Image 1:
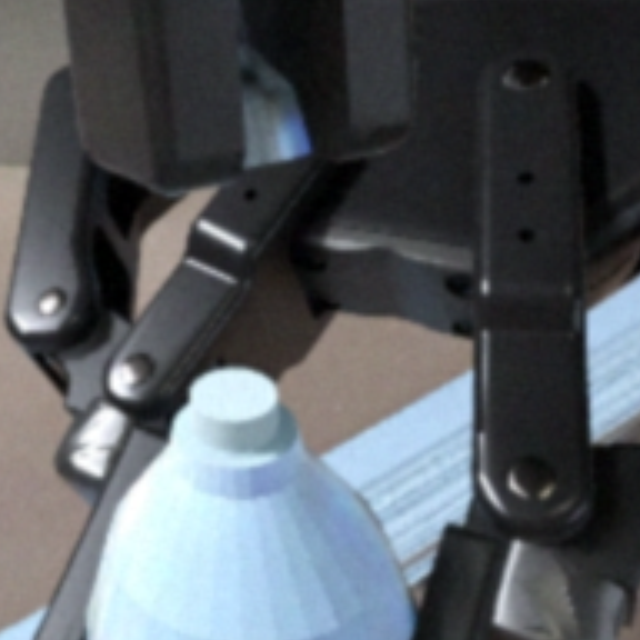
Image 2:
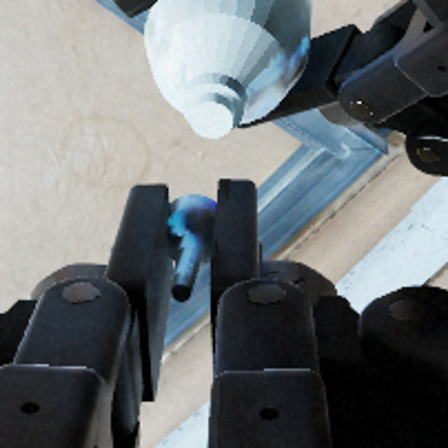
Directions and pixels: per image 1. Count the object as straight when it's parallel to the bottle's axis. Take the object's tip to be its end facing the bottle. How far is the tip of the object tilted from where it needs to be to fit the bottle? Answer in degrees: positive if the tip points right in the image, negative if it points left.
+8°
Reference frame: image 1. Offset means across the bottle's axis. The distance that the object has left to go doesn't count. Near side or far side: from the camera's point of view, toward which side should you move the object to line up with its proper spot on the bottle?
Far side
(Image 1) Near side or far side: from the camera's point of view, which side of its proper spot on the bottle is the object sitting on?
Near side
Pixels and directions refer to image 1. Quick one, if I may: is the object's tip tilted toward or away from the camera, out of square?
Toward
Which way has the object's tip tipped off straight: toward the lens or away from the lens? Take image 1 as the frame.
Toward the lens, by 21°.
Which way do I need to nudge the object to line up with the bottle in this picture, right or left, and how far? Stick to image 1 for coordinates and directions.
Left, 1.4 mm
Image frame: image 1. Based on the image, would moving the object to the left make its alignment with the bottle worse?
No
